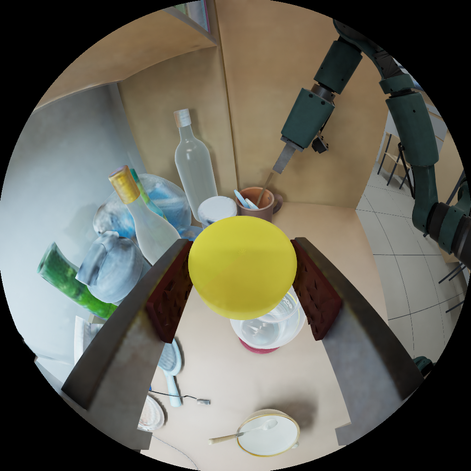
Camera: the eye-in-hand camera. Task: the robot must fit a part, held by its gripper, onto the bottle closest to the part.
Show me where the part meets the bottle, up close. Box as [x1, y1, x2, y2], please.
[130, 170, 340, 380]
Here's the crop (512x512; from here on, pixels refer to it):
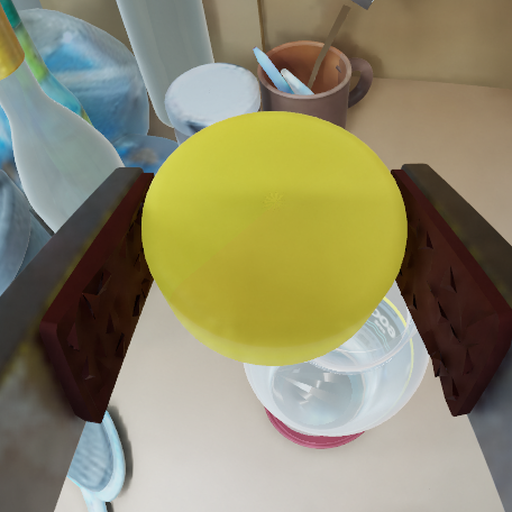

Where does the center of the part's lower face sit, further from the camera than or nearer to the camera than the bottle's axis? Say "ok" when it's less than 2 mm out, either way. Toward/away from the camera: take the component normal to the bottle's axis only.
nearer

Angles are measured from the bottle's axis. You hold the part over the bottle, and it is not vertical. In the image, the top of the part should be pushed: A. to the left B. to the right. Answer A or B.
A

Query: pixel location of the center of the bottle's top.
(357, 285)

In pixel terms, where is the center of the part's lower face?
(273, 253)

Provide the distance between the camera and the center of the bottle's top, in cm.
9.9 cm

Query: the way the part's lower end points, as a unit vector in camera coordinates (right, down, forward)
[0.01, 0.62, 0.79]

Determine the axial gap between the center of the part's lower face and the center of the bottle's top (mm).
27 mm

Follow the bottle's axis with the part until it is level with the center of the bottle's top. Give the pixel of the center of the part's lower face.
(279, 302)

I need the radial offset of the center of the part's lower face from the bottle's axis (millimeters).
19 mm
